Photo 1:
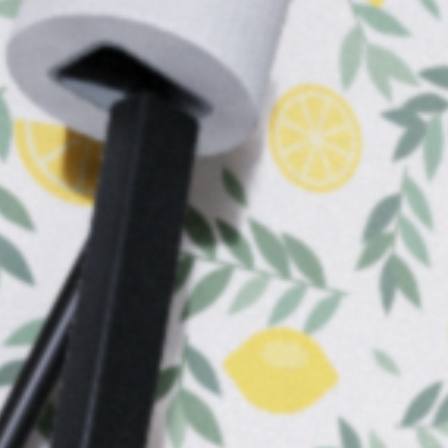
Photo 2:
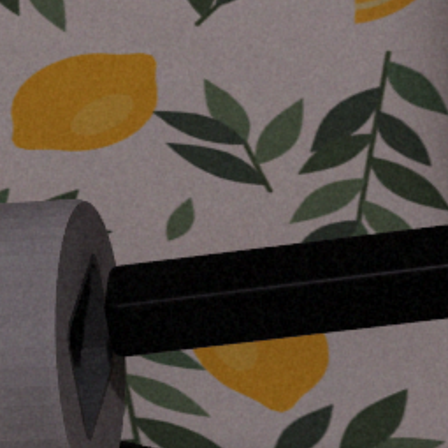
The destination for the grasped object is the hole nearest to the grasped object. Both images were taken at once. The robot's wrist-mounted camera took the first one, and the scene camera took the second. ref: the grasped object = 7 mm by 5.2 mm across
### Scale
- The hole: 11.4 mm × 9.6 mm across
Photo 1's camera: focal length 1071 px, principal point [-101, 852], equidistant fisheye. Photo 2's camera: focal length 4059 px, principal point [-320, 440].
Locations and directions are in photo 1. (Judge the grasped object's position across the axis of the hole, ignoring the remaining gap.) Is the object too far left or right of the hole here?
right

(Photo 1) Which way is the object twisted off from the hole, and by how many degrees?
Clockwise, 5°

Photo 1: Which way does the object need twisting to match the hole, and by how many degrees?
Counterclockwise, 5°

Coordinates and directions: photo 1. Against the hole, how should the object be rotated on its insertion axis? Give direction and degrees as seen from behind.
Anticlockwise 5°

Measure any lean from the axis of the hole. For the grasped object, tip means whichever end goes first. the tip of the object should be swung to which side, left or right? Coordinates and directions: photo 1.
right

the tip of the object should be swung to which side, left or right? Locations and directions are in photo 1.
right

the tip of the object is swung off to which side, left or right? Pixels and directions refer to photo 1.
left

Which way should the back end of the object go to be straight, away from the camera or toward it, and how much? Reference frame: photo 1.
Toward the camera, 3 degrees.
